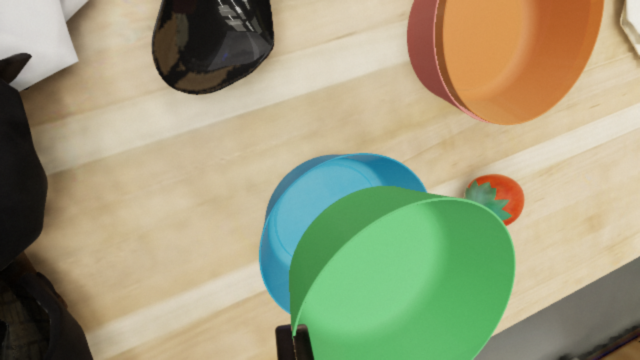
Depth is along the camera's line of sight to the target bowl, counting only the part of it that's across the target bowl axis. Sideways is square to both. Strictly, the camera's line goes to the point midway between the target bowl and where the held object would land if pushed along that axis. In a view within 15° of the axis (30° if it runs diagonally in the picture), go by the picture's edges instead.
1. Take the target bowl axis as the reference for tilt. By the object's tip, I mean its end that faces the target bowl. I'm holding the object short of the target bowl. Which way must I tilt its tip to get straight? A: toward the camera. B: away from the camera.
B
